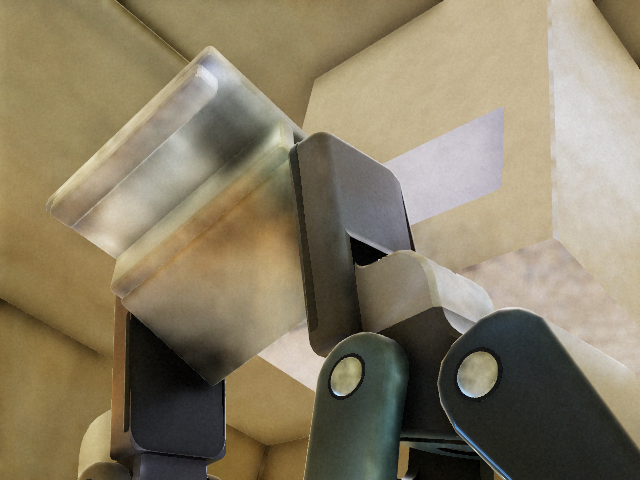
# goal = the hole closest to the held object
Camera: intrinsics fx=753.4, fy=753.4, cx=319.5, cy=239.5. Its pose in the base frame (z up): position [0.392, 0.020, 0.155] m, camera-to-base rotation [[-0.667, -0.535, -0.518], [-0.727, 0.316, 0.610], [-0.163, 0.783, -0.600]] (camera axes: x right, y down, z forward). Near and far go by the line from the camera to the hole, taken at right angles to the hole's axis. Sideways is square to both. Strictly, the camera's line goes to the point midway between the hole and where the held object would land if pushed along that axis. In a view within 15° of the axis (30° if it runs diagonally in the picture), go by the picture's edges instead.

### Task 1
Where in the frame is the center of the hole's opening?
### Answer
(404, 188)
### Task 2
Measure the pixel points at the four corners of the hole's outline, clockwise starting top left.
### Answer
(329, 189), (504, 105), (501, 188), (313, 264)
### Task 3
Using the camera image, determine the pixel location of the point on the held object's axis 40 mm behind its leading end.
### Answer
(127, 162)
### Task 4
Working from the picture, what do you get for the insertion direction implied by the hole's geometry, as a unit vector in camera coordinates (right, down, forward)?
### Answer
[0.67, 0.54, 0.52]
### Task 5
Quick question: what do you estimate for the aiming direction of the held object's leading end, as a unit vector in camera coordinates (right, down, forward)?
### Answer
[0.67, 0.57, 0.48]
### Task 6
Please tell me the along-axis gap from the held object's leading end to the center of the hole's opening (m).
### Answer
0.0062 m
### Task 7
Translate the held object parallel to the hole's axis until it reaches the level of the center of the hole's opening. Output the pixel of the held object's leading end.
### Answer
(317, 309)
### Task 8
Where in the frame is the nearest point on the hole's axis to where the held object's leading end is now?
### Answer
(384, 170)
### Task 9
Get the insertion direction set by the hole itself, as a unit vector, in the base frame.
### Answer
[-1.00, 0.00, 0.00]
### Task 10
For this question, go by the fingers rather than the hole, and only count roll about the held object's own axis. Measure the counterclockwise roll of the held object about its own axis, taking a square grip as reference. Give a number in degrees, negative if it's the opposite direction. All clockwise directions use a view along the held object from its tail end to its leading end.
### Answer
12
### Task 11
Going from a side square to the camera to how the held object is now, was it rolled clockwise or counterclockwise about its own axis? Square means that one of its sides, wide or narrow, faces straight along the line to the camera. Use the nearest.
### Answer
clockwise
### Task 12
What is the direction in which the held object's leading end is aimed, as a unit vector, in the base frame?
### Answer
[-1.00, -0.01, 0.05]
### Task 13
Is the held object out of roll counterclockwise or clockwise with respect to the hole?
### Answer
counterclockwise
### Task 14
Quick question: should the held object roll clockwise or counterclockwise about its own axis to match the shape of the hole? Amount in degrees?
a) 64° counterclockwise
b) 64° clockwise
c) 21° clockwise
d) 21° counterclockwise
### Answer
c
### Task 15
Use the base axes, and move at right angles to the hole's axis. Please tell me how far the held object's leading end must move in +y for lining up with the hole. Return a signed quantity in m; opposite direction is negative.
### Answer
-0.0184
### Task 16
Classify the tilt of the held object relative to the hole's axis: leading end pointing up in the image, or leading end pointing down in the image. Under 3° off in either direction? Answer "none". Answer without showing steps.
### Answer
none
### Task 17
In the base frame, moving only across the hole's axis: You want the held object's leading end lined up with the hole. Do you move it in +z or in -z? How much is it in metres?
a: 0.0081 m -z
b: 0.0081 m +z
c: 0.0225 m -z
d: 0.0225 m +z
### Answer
c
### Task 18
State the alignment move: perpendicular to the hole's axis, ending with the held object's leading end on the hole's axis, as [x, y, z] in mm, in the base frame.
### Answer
[0.0, -18.4, -22.5]
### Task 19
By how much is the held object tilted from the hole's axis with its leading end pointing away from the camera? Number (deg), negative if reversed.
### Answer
-3
